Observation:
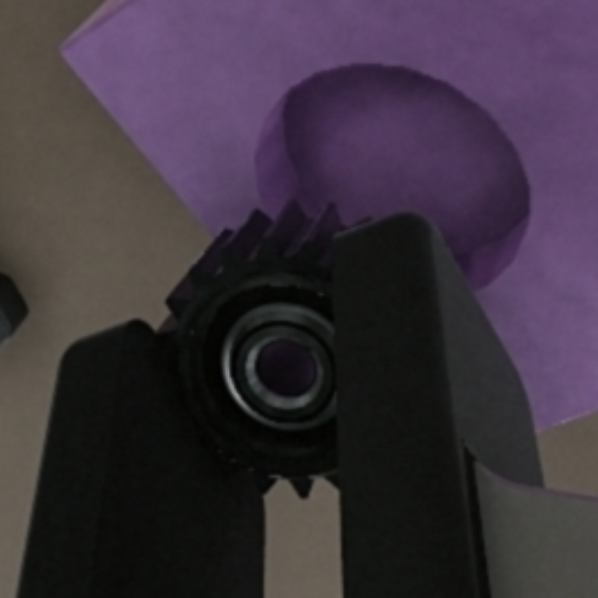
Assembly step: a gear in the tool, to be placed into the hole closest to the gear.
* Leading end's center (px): (312, 318)
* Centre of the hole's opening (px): (387, 189)
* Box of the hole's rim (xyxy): [255, 65, 529, 304]
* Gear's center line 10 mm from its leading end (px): (287, 366)
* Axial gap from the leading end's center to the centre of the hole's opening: 5 mm
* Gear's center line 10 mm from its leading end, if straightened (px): (269, 400)
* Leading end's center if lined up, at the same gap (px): (369, 226)
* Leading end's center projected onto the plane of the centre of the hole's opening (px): (331, 280)
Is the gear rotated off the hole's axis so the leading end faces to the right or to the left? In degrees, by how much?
0°
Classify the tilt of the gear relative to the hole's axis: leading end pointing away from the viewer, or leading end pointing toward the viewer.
Away
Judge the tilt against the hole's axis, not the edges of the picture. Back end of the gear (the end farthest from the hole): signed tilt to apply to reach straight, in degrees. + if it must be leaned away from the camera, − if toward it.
19°
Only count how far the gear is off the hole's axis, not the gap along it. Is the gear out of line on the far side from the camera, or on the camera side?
On the far side from the camera, 11 mm.
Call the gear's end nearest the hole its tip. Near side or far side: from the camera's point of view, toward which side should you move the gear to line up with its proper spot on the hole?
Near side
